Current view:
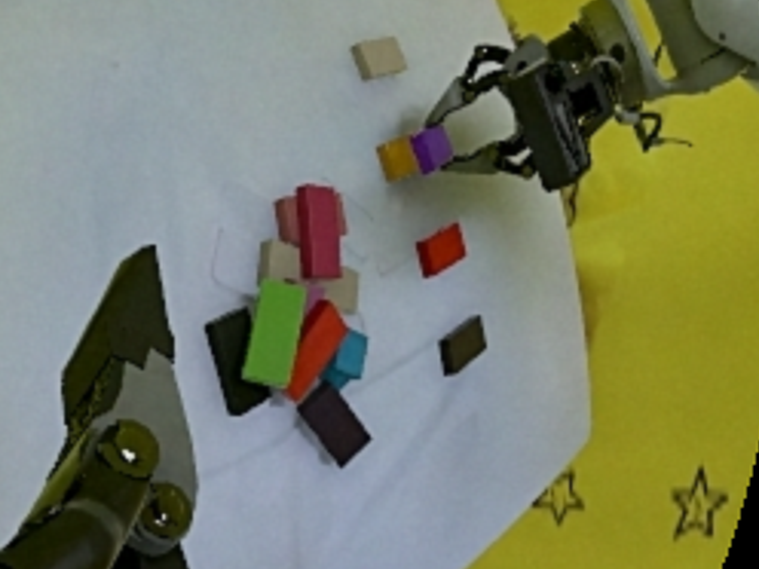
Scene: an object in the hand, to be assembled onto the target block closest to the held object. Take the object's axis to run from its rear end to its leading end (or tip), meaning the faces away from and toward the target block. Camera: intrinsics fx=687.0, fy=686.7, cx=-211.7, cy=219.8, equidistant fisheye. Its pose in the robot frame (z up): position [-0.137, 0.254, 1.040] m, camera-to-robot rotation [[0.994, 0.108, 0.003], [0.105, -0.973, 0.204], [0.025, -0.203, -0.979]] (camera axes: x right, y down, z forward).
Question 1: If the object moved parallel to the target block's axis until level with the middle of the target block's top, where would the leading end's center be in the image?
(408, 156)
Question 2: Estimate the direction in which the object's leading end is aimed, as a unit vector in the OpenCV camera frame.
[-0.23, 0.28, 0.93]
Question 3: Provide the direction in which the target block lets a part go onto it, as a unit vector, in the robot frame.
[0.00, 0.00, -1.00]
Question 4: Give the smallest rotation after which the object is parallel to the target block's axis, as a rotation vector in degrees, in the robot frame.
[6, -11, 0]
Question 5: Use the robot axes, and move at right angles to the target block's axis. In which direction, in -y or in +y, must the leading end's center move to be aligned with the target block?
+y
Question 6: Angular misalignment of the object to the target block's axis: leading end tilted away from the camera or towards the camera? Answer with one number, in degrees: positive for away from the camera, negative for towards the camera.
-12
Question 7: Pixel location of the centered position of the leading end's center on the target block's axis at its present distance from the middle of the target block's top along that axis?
(436, 143)
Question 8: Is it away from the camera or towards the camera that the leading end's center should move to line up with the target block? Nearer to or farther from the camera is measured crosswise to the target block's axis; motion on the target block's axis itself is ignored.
away
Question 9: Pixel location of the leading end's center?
(426, 149)
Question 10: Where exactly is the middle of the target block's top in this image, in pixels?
(419, 150)
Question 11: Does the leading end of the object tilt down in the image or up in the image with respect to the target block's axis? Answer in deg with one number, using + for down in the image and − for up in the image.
2
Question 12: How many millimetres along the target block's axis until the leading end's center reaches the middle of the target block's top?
Can't tell exactly at this size: about 7 to 70 mm. A closer look would help.
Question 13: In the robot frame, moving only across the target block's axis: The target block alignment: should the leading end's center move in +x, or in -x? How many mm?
Can't tell exactly from this view: somewhere between 7.0 mm +x and 26.0 mm +x. A closer look or another angle would help.
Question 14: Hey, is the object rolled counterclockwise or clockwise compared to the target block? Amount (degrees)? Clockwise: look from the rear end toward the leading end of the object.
4° counterclockwise
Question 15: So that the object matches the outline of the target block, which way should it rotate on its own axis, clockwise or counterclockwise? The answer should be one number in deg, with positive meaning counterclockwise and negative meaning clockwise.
-4
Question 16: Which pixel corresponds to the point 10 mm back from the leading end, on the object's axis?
(436, 145)
